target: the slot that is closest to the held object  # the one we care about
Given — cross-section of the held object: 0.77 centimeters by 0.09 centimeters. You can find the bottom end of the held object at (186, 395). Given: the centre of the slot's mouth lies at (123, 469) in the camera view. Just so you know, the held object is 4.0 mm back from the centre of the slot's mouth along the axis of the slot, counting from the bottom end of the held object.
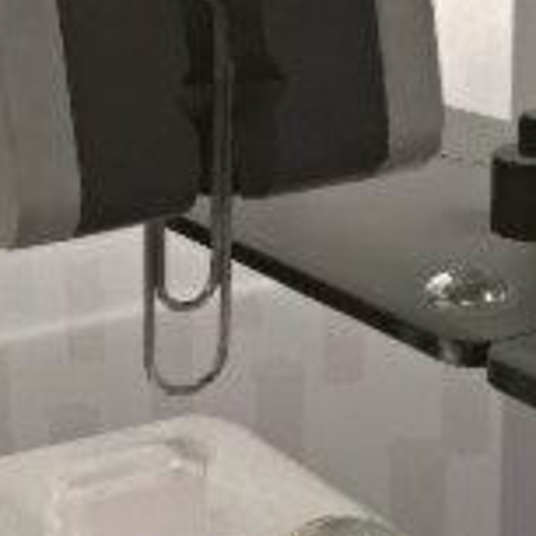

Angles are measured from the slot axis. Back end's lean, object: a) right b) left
a

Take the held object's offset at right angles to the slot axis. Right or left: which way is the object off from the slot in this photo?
It's off to the right.

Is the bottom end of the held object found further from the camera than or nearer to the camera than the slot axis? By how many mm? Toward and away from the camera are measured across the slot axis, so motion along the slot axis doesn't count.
further, 5.6 mm

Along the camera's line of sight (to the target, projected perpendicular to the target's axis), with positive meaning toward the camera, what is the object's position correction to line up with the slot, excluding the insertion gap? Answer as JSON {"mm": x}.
{"mm": 5.6}

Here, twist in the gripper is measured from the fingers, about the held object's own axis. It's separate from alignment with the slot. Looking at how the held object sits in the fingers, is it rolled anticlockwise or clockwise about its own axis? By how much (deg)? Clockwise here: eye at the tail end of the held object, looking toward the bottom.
0°

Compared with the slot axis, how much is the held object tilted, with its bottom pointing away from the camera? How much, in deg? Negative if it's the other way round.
+6

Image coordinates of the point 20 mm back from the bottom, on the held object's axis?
(189, 166)

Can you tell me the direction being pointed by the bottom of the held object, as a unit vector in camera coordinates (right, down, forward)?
[0.06, 0.91, 0.41]

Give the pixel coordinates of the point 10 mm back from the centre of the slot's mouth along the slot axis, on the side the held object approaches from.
(117, 353)

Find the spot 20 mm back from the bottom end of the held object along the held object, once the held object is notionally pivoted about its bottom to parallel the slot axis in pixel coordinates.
(178, 159)

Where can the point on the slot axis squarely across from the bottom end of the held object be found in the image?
(121, 424)

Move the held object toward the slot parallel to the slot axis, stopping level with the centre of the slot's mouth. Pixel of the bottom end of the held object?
(187, 439)
